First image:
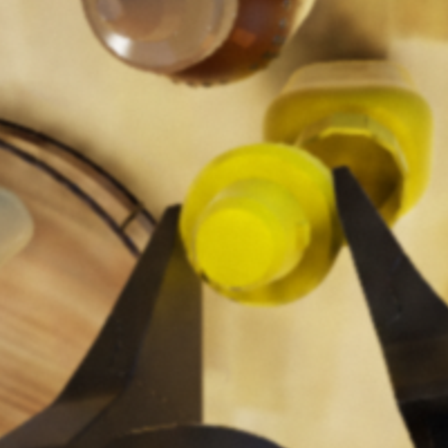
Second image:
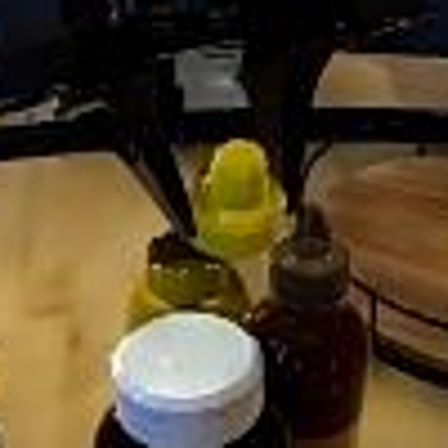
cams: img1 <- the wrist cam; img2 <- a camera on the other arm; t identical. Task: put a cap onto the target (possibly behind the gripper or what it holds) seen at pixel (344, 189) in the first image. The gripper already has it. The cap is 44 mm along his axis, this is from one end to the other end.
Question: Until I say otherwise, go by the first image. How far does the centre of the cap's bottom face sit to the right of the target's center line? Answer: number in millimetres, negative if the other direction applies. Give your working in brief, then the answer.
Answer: Leading end at [271, 218], target at [344, 189]
Gap along the axis ≈ 6.7 mm
Pushed straight on, it lands at [274, 209]
Its miss has a component of 64.7 px to the left
Scale that way ≈ 3.59 px/mm
Offset = 64.7 / 3.59 = 18.0 mm
Answer: -18.0
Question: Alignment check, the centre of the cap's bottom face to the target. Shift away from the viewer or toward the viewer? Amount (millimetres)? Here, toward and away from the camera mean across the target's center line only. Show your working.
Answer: The first image: leading end at [271, 218], target at [344, 189]
The second image: leading end at [232, 224], target at [187, 249]
Let g be the gap along the axis, d the offset away from the first image's camera, and s the offset to the right in the first image
s ≈ -18.0 mm
In the first image it looks 9.0 mm out along the axis: 0.35 g + 0.93 d + 0.15 s = 9.0
In the second image it looks 10.3 mm out along the axis: 0.82 g + 0.57 d + 0.05 s = 10.3
Solving: g = 6.7 mm, d = 10.1 mm
Answer: Toward, 10.1 mm
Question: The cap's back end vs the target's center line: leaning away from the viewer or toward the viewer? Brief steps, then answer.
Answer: Leading end at [271, 218]
30 mm back along its center line: [248, 236]
If it were straight, that would be at [254, 270]
The difference has a component of 29.5 px toward the viewer
At about 3.93 px/mm, that's 29.5 / 3.93 = 7.5 mm
Its back end leans asin(7.5 / 30) = 14° that way, so its leading end points away from the viewer
Answer: Toward
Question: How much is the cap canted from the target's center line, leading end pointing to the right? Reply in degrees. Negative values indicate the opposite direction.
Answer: +5
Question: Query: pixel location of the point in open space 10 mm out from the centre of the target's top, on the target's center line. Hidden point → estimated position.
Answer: [343, 203]
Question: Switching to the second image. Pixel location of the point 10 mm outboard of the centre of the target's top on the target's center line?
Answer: [186, 230]
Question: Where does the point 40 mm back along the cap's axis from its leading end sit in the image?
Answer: [239, 159]
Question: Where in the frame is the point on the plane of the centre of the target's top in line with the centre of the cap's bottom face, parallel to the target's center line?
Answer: [232, 236]
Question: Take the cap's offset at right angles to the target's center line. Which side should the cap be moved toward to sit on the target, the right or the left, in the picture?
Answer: left
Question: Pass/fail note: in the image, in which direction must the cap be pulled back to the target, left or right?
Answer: Left
